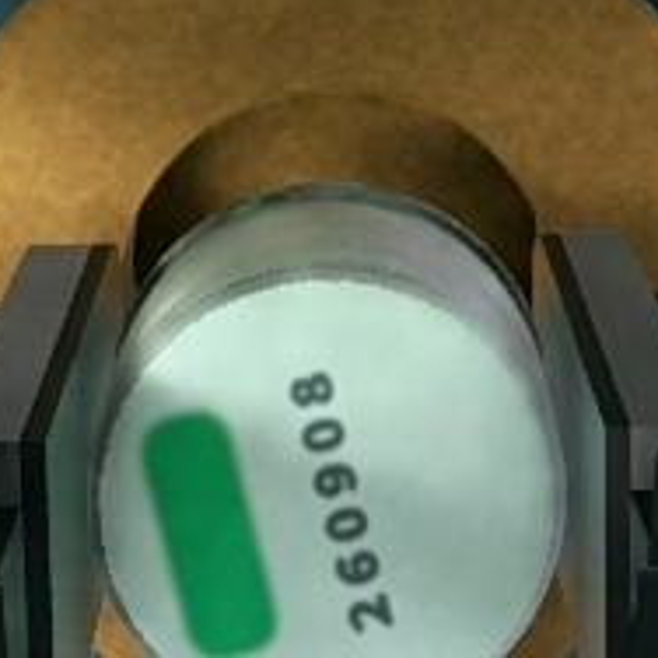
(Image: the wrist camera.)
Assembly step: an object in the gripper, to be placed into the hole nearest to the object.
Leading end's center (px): [329, 396]
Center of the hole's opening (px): [335, 303]
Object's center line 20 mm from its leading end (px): [327, 505]
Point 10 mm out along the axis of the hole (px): [334, 345]
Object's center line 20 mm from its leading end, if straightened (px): [326, 508]
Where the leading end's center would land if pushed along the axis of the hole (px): [331, 337]

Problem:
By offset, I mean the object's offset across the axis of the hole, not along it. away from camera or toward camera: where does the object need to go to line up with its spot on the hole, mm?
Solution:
toward camera, 2.9 mm
